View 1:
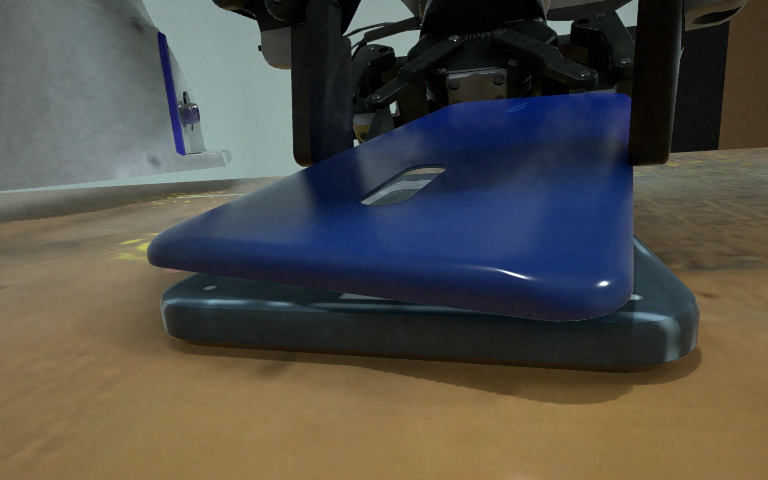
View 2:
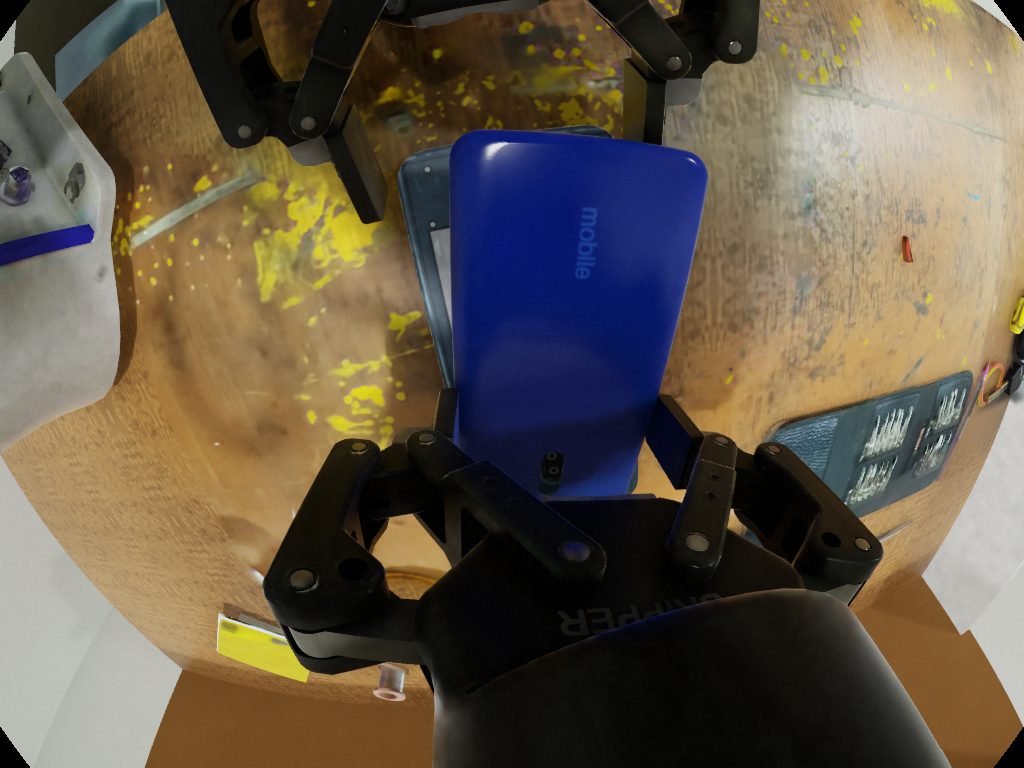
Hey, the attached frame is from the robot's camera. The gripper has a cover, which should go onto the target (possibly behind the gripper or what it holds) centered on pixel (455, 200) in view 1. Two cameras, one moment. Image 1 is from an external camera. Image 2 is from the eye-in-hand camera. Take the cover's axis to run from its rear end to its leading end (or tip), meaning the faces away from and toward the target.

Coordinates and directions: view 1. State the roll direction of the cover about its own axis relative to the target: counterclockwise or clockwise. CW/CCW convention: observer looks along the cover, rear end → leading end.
clockwise
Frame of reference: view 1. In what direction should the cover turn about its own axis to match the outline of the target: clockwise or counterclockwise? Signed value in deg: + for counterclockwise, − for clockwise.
11
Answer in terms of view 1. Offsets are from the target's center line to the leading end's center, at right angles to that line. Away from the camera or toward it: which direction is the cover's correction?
Away from the camera.
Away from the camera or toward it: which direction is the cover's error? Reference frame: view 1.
Toward the camera.
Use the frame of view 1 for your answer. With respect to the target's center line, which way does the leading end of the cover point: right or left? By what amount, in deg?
1° right
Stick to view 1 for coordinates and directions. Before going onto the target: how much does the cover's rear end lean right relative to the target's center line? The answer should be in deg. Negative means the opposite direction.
-1
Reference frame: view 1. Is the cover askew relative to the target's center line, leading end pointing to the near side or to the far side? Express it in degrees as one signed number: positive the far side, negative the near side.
8
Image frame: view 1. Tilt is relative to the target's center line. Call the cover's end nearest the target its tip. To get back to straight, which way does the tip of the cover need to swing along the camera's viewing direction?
Toward the camera
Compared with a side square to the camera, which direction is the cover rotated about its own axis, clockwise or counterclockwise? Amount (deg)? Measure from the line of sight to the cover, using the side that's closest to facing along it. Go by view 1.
16° clockwise
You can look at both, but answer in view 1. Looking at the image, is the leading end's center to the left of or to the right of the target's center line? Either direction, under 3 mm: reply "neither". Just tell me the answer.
right
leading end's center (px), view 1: [476, 151]
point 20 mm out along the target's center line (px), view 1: [451, 133]
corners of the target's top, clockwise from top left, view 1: [123, 303], [396, 174], [568, 165], [737, 325]
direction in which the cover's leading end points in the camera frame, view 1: [0.12, 0.92, 0.37]
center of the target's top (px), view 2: [539, 357]
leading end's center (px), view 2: [562, 376]
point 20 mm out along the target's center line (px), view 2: [543, 380]
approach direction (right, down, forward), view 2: [-0.02, -0.46, 0.89]
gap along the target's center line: 14.5 mm
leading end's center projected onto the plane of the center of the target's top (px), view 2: [557, 359]
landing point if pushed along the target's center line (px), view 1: [478, 200]
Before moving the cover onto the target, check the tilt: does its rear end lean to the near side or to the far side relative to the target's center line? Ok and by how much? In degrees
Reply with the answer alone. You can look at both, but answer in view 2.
8° to the far side
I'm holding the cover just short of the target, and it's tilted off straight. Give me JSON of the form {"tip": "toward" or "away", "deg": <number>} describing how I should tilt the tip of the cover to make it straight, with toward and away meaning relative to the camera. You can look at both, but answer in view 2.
{"tip": "away", "deg": 8}
